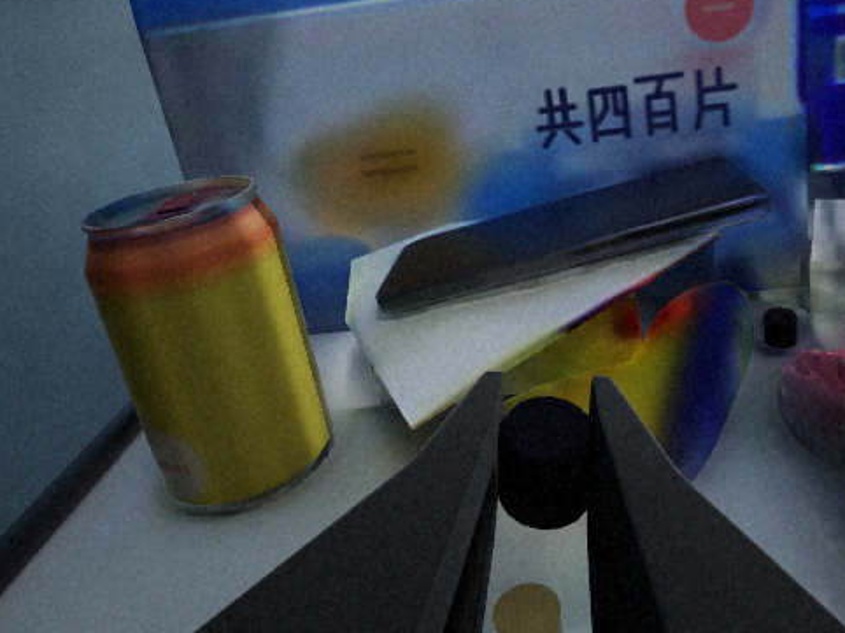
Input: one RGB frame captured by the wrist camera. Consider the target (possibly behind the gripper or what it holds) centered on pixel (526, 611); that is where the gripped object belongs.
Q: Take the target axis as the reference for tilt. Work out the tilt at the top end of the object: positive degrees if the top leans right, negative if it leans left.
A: +8°

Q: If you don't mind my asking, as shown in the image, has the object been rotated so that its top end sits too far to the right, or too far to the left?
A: Its top end sits 8° too far to the right.

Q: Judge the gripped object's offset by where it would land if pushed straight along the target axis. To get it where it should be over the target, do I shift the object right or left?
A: left

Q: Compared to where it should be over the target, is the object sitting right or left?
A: right

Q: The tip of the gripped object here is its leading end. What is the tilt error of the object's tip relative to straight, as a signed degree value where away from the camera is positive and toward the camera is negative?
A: +9°

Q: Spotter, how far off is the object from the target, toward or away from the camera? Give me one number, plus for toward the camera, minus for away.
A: -2 mm

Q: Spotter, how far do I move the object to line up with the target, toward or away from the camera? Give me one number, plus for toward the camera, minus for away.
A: +2 mm

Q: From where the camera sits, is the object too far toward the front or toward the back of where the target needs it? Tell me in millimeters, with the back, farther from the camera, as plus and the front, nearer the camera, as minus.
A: +2 mm
